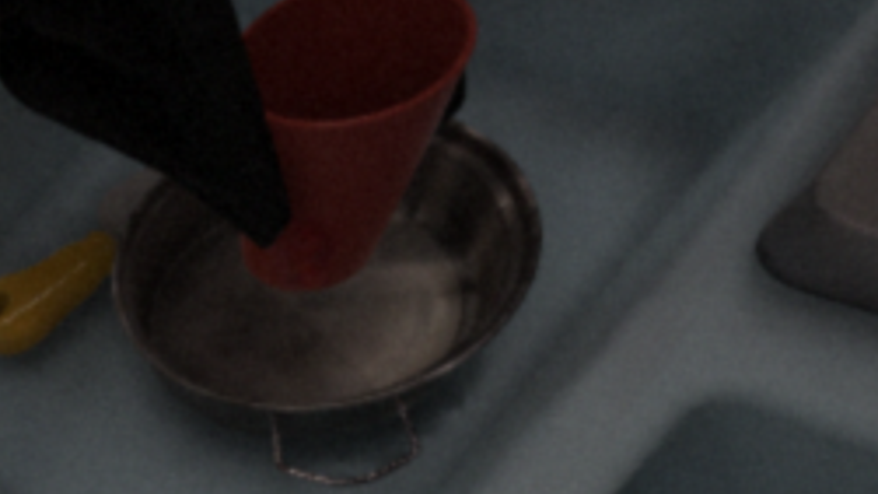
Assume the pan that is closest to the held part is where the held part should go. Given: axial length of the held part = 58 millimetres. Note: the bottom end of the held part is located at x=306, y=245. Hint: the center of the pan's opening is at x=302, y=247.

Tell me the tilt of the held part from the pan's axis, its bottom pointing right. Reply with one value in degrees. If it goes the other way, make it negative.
-1
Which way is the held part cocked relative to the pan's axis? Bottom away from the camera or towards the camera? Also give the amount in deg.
Towards, 3°
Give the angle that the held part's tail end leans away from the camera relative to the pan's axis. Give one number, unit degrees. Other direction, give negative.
3
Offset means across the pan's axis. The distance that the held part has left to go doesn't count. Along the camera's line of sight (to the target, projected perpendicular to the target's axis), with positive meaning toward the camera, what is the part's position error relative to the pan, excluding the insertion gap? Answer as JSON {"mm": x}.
{"mm": 1.7}
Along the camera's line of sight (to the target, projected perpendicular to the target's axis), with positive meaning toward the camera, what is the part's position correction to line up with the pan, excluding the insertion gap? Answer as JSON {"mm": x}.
{"mm": -1.7}
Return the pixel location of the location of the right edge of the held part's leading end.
x=375, y=245
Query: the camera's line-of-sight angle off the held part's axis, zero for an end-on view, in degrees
40°
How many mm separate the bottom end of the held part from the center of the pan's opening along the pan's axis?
2.9 mm
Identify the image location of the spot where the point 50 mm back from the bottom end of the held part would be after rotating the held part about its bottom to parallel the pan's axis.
x=330, y=92
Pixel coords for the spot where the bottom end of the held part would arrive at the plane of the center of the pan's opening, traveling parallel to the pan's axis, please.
x=304, y=252
